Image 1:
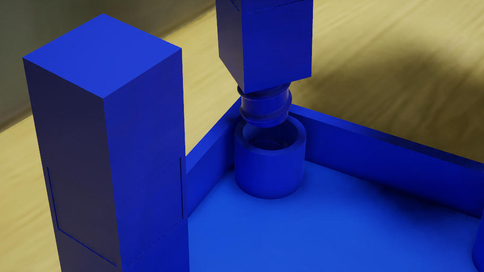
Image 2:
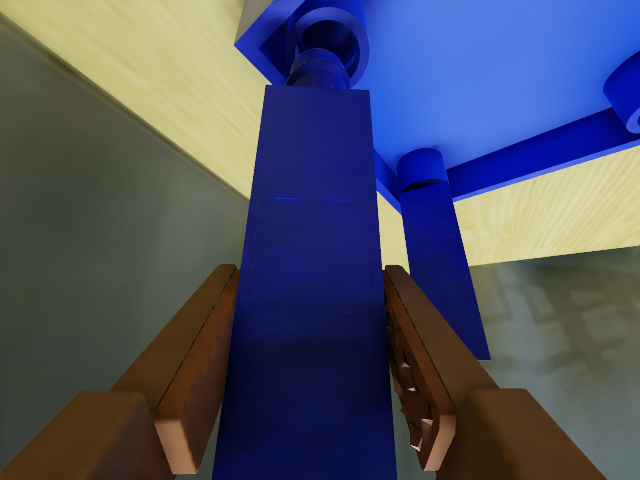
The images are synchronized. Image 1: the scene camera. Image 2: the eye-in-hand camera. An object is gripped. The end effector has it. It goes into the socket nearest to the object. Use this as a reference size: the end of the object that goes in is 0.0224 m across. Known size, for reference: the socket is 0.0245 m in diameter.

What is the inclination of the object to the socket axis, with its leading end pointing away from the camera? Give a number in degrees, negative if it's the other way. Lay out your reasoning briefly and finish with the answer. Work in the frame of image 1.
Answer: If it were straight, the object would be seen about 53° from end-on
It's seen about 52° from end-on
Its rear end leans 53 - 52 = 1° closer to the camera, so its leading end points farther from the camera
Answer: 1

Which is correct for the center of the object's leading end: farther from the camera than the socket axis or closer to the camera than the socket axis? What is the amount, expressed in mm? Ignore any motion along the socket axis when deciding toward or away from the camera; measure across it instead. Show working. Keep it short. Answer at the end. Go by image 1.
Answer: Image 1: leading end at (264, 113), socket at (270, 132)
Image 2: leading end at (317, 75), socket at (327, 58)
Let g be the gap along the axis, d the offset away from image 1's camera, and s the offset to the right in image 1
s ≈ -2.9 mm
In image 1 it looks 8.1 mm out along the axis: 0.79 g + 0.62 d = 8.1
In image 2 it looks -3.7 mm across the axis (right is positive): -0.88 d + 0.48 s = -3.7
Solving: g = 8.2 mm, d = 2.6 mm
Answer: farther, 2.6 mm

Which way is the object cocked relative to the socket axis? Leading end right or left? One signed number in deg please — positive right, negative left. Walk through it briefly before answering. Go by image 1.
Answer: Leading end at (264, 113)
50 mm back along its center line: (262, 14)
If it were straight, that would be at (268, 13)
The difference has a component of 5.9 px left
At about 2.52 px/mm, that's 5.9 / 2.52 = 2.3 mm
Its rear end leans asin(2.3 / 50) = 3° that way, so its leading end points right
Answer: 3

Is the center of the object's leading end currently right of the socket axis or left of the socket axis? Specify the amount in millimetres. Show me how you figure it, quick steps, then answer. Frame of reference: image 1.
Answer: Leading end at (264, 113), socket at (270, 132)
Gap along the axis ≈ 8.3 mm
Pushed straight in, it lands at (264, 128)
Its miss has a component of 6.6 px left
Scale that way ≈ 2.27 px/mm
Offset = 6.6 / 2.27 = 2.9 mm
Answer: left, 2.9 mm
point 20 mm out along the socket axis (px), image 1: (272, 95)
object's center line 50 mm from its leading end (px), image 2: (313, 191)
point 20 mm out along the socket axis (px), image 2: (327, 93)
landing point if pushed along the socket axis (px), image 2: (317, 61)

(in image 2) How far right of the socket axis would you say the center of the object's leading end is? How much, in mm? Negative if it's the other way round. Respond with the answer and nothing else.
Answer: -3.7

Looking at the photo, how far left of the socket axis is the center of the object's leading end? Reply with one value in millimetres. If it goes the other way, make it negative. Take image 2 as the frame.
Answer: 3.7
